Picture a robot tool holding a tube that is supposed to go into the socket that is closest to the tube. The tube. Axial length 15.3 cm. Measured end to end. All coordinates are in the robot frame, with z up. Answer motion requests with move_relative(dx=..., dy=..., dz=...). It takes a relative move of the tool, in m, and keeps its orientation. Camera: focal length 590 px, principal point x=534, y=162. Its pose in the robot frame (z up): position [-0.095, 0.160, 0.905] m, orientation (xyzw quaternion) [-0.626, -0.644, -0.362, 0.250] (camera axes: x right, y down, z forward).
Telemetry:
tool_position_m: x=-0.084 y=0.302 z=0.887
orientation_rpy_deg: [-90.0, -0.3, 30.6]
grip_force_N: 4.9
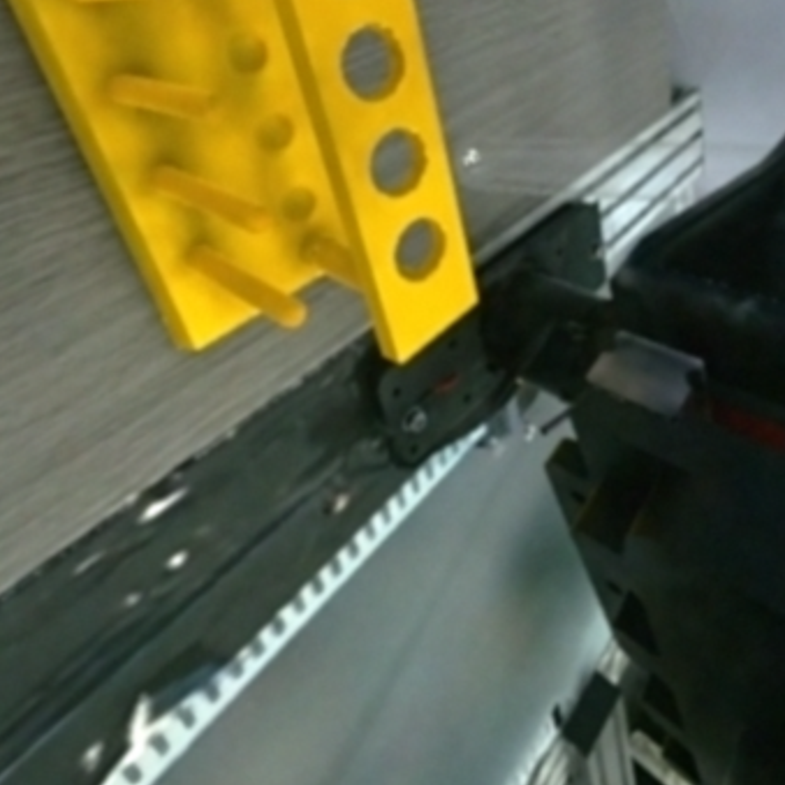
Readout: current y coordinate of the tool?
0.302 m
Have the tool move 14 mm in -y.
move_relative(dx=0.000, dy=-0.014, dz=0.000)
